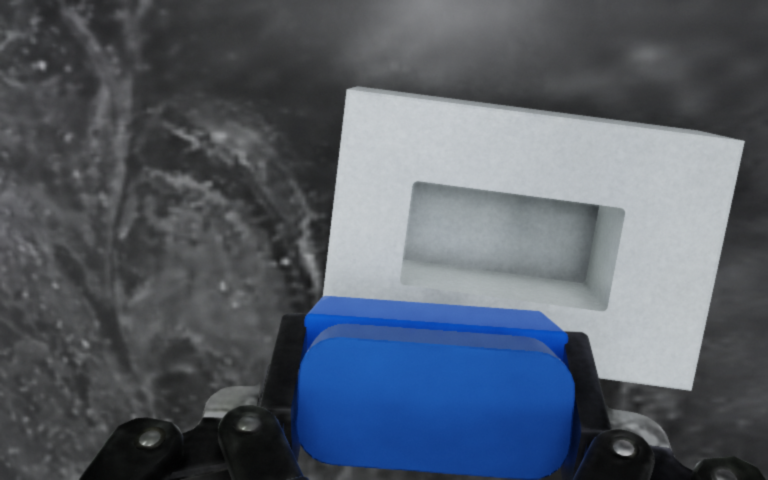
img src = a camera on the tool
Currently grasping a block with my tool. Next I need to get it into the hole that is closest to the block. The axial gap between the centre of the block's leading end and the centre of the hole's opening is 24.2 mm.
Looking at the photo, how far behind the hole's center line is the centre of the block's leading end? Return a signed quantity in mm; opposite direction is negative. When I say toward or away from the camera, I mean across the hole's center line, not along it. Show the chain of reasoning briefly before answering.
Leading end at [427, 357], hole at [510, 247]
Gap along the axis ≈ 24.2 mm
Pushed straight in, it lands at [427, 331]
Its miss has a component of 66.6 px away from the viewer
Scale that way ≈ 3.14 px/mm
Offset = 66.6 / 3.14 = 21.2 mm
=> 21.2
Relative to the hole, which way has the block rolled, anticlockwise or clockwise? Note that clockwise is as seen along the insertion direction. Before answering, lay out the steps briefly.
Across its leading end, its midline runs from [317, 349] to [539, 366]
Matched to the hole, that would run from [317, 342] to [538, 372]
So it's rolled about 4° anticlockwise
=> Anticlockwise
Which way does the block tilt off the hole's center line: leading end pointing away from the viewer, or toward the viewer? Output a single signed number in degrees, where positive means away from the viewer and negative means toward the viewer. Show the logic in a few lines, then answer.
Leading end at [427, 357]
50 mm back along its center line: [433, 400]
If it were straight, that would be at [429, 432]
The difference has a component of 29.8 px toward the viewer
At about 4.18 px/mm, that's 29.8 / 4.18 = 7.1 mm
Its rear end leans asin(7.1 / 50) = 8° that way, so its leading end points away from the viewer
=> 8
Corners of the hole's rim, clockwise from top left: [413, 180], [626, 208], [606, 312], [399, 284]
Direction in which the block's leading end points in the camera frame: [0.03, -0.05, 1.00]
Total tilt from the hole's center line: 9 degrees
